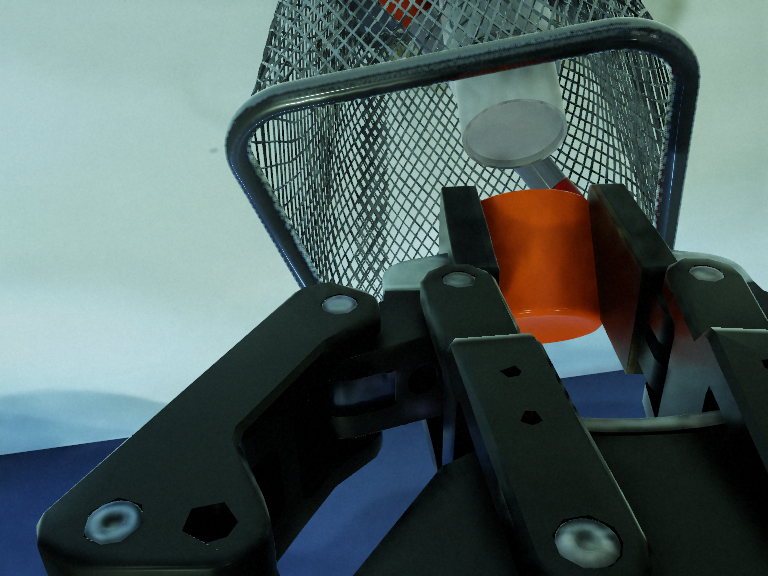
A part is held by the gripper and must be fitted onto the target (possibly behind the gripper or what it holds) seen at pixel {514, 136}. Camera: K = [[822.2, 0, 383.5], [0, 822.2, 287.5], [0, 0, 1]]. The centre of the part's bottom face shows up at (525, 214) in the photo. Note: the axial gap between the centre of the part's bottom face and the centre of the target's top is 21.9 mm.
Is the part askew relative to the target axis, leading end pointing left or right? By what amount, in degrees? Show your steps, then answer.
Leading end at (525, 214)
20 mm back along its center line: (533, 306)
If it were straight, that would be at (539, 296)
The difference has a component of 7.3 px left
At about 5.06 px/mm, that's 7.3 / 5.06 = 1.4 mm
Its back end leans asin(1.4 / 20) = 4° that way, so its leading end points right
Answer: 4° right

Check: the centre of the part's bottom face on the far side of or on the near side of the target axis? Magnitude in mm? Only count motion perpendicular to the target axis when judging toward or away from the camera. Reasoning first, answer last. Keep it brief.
Leading end at (525, 214), target at (514, 136)
Gap along the axis ≈ 21.9 mm
Pushed straight on, it lands at (512, 135)
Its miss has a component of 0.8 px to the near side
Scale that way ≈ 2.92 px/mm
Offset = 0.8 / 2.92 = 0.3 mm
Answer: 0.3 mm to the near side

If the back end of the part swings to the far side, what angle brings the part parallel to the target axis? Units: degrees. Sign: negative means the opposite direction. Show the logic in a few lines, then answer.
Leading end at (525, 214)
20 mm back along its center line: (533, 306)
If it were straight, that would be at (539, 296)
The difference has a component of 11.0 px to the far side
At about 2.42 px/mm, that's 11.0 / 2.42 = 4.5 mm
Its back end leans asin(4.5 / 20) = 13° that way, so its leading end points to the near side
Answer: -13

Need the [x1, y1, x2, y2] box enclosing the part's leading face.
[461, 188, 591, 237]

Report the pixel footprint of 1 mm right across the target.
4.5

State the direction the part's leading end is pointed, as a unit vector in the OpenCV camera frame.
[-0.03, -0.95, 0.30]

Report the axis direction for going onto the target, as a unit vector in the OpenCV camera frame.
[-0.05, -0.86, 0.52]

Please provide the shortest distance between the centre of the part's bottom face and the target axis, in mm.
0.5
